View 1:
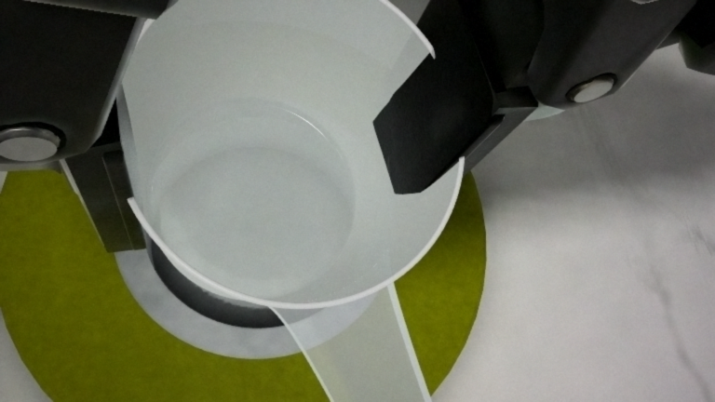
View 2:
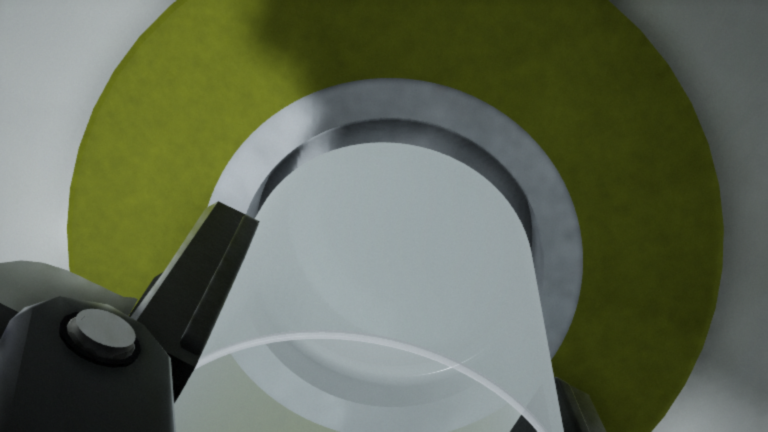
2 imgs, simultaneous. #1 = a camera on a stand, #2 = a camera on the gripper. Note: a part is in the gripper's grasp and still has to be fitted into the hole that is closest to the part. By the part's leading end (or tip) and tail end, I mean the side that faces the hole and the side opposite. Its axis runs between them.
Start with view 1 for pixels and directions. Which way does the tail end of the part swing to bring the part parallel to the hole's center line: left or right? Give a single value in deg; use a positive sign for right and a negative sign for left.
-6
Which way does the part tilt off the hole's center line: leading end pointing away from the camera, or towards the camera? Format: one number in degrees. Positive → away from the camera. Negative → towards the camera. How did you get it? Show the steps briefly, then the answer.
If it were straight, the part would be seen about 23° from end-on
It's seen about 13° from end-on
Its tail end leans 23 - 13 = 10° towards the camera, so its leading end points away from the camera
Answer: 10
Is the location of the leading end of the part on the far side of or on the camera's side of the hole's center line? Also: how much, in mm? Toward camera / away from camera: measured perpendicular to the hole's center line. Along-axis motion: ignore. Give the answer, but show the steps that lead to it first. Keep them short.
View 1: leading end at x=255, y=196, hole at x=260, y=215
View 2: leading end at x=389, y=269, hole at x=389, y=270
Let g be the gap along the axis, d the offset away from view 1's camera, and s the offset to the right in view 1
s ≈ -1.5 mm
In view 1 it looks 3.6 mm out along the axis: 0.36 g + 0.93 d + 0.02 s = 3.6
In view 2 it looks -0.1 mm out along the axis: 0.35 g - 0.71 d + 0.61 s = -0.1
Solving: g = 5.7 mm, d = 1.7 mm
Answer: 1.7 mm to the far side
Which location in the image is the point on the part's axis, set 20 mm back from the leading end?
x=270, y=175
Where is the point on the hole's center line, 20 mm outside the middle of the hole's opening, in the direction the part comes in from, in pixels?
x=266, y=177
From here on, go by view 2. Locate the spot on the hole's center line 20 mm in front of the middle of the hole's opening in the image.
x=384, y=320
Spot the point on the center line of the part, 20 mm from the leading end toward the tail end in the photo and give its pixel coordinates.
x=375, y=349
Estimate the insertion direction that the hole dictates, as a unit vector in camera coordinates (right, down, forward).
[0.04, -0.28, 0.96]
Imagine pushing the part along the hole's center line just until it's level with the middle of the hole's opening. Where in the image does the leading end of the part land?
x=390, y=256
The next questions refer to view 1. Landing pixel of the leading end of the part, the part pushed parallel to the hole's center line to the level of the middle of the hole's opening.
x=254, y=207
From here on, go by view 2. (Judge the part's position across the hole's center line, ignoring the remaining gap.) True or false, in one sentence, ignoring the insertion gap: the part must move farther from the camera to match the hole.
True, it must move farther from the camera.
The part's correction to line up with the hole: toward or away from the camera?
Away
